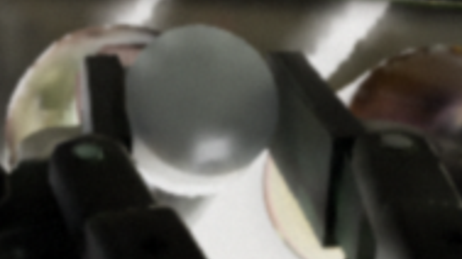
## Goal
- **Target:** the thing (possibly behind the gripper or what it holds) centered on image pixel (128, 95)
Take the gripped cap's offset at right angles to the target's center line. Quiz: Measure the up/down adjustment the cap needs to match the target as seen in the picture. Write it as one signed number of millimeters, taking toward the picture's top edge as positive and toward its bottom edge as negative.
+7 mm
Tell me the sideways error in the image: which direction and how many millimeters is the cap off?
Right, 12 mm
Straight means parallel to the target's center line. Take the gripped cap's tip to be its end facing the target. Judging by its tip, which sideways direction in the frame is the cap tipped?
Left
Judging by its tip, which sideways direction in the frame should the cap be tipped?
Right
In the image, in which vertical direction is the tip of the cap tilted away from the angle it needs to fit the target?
Down
